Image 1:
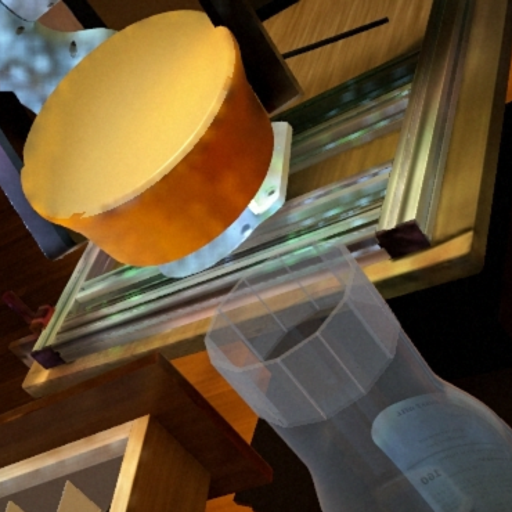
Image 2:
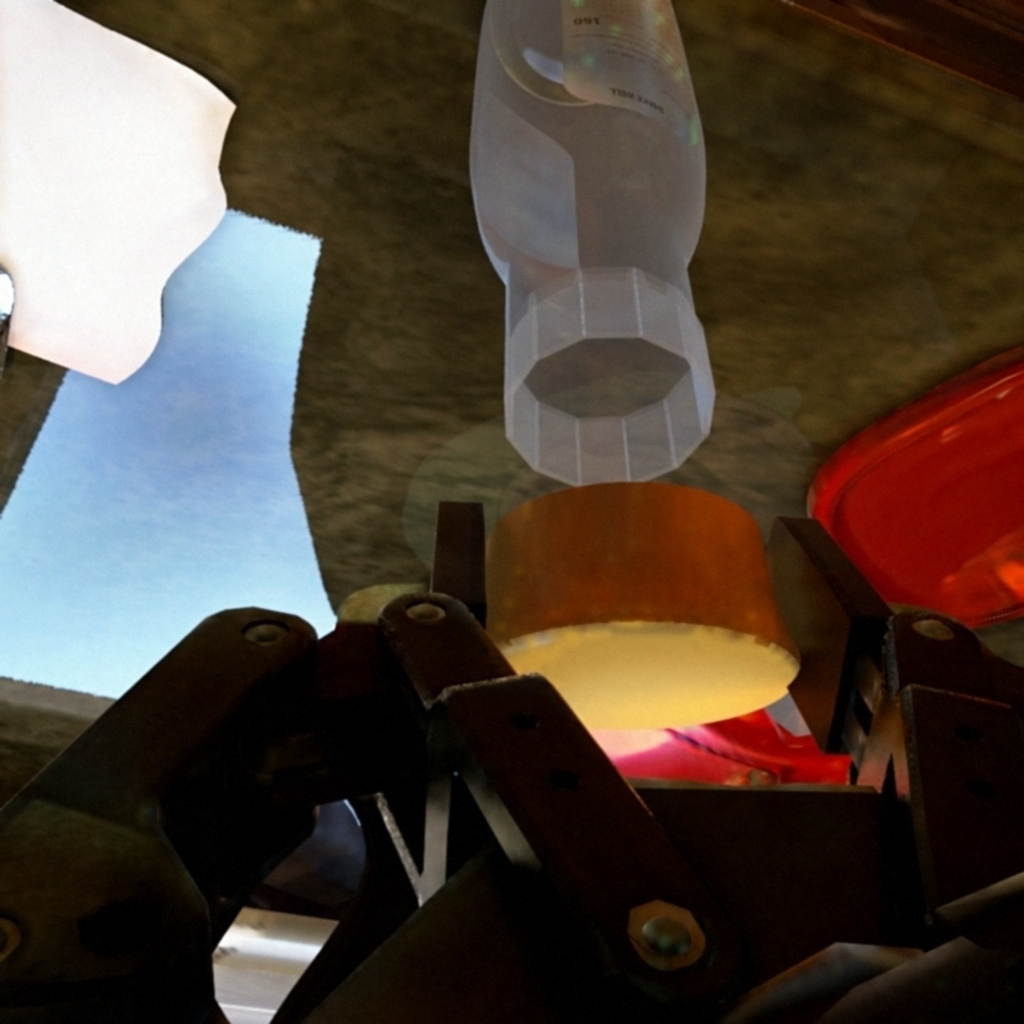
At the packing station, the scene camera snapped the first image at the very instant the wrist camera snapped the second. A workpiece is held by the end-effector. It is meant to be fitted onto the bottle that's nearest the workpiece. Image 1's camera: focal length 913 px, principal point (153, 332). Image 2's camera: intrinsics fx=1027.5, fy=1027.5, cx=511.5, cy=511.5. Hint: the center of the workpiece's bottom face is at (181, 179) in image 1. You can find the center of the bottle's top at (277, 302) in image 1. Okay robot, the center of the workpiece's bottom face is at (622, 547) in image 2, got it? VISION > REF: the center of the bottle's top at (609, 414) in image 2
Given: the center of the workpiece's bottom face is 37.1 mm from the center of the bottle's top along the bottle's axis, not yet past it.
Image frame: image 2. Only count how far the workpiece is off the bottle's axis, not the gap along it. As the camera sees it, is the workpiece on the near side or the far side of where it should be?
the near side
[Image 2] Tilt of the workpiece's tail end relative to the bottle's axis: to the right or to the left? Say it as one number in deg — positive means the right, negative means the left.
-2.1
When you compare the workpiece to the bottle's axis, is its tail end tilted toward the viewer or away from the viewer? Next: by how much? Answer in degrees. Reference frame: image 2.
15.0° away
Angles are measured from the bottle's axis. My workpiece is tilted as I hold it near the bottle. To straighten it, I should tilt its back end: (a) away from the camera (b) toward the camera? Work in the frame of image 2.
b
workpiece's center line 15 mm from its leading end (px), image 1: (142, 135)
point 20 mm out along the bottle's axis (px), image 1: (228, 241)
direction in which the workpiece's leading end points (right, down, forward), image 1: [0.56, 0.49, 0.67]
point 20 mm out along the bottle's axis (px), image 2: (615, 488)
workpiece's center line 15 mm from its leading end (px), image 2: (626, 632)
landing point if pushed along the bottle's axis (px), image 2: (610, 400)
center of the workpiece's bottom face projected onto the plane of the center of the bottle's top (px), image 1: (274, 295)
